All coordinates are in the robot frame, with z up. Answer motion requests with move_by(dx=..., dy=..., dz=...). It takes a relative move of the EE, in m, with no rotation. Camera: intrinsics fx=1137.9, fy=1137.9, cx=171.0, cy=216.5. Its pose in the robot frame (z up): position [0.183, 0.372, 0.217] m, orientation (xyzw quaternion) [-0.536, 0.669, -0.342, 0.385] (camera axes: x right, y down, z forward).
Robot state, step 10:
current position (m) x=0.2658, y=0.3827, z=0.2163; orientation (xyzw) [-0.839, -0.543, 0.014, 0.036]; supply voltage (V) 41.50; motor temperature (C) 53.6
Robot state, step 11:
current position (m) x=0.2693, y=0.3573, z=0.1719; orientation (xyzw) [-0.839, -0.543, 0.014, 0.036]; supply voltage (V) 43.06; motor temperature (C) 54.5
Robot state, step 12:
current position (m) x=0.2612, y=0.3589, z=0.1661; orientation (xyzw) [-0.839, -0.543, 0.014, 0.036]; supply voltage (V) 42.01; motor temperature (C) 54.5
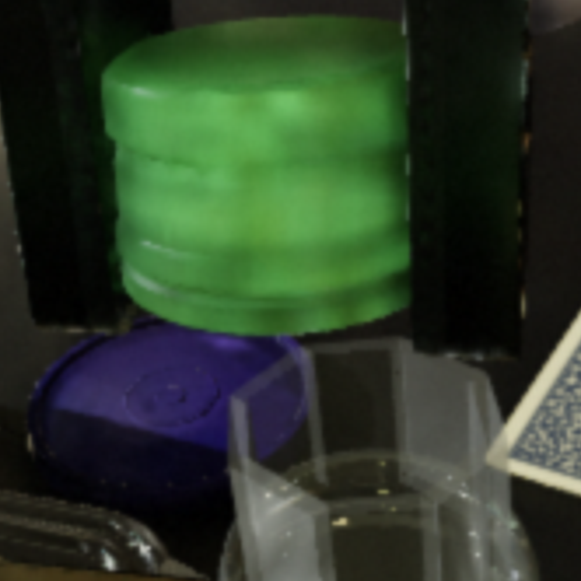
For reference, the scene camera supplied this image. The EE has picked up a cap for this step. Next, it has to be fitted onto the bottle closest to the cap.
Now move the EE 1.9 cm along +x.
move_by(dx=0.0190, dy=0.0000, dz=0.0000)
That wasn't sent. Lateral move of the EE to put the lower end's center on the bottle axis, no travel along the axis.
move_by(dx=-0.0129, dy=-0.0022, dz=0.0000)
